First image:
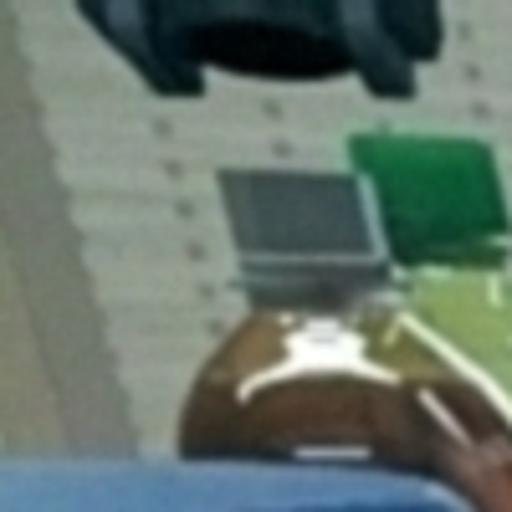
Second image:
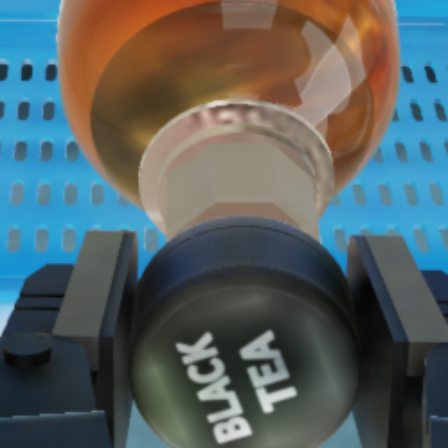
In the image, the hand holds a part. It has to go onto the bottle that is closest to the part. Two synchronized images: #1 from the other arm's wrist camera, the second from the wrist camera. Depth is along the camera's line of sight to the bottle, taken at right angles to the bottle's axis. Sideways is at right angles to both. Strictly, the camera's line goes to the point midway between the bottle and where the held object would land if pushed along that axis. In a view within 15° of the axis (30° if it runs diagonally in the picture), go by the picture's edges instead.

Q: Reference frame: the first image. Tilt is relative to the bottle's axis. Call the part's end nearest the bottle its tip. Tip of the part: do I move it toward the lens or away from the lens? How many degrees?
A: Away from the lens, 15°

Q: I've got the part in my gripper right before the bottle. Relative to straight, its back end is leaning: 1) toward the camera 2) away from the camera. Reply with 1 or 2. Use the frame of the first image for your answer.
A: 2

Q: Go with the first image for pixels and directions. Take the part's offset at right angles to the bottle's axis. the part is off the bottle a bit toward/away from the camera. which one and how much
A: away, 5.4 mm

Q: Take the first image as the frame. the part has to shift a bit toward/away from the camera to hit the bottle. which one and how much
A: toward, 5.4 mm
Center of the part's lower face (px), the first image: (266, 51)
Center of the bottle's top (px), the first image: (293, 172)
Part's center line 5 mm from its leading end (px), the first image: (260, 19)
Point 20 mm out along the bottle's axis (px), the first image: (260, 40)
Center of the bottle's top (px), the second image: (241, 254)
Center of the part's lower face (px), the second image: (242, 314)
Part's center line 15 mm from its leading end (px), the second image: (244, 373)
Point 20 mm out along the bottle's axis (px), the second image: (247, 349)
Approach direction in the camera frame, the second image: [-0.01, -0.61, 0.79]
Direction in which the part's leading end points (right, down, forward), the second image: [0.02, -0.38, 0.93]
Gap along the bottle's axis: 18.8 mm
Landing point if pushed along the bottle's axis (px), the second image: (237, 226)
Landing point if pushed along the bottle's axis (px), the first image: (297, 173)
